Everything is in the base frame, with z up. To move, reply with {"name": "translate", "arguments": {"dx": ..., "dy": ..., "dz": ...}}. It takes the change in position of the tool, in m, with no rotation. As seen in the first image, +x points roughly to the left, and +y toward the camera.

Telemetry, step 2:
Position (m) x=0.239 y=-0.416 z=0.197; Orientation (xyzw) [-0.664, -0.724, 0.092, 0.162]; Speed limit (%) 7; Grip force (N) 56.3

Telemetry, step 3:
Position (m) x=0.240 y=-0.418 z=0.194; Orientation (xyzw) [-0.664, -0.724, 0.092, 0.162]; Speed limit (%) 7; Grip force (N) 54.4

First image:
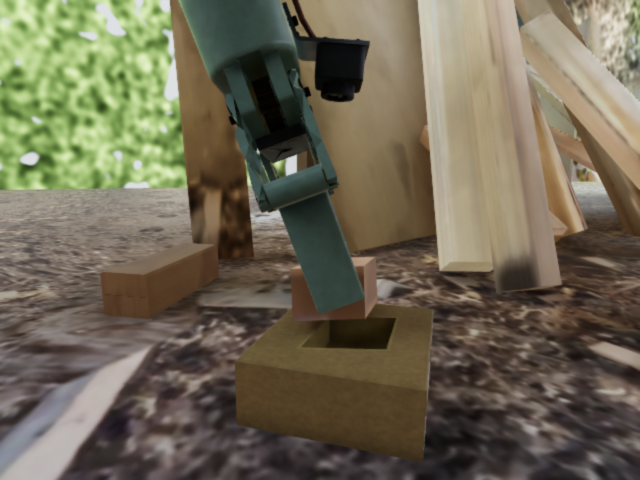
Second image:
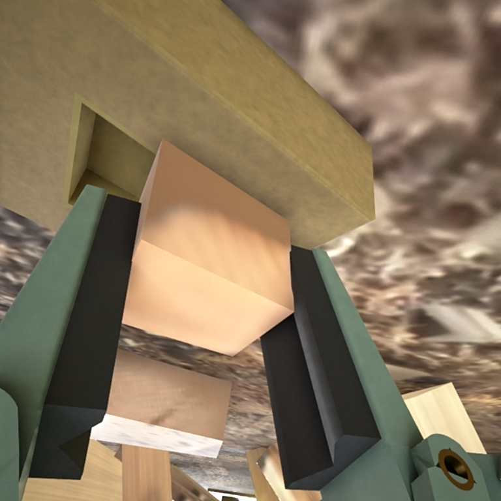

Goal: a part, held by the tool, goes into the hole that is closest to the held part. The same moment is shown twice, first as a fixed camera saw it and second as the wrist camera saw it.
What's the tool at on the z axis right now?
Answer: 0.194 m

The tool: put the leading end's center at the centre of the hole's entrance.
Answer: {"name": "translate", "arguments": {"dx": -0.008, "dy": 0.016, "dz": -0.005}}

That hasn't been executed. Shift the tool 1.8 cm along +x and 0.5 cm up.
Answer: {"name": "translate", "arguments": {"dx": 0.018, "dy": 0.000, "dz": 0.005}}

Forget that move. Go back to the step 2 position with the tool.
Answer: {"name": "translate", "arguments": {"dx": -0.001, "dy": 0.002, "dz": 0.003}}
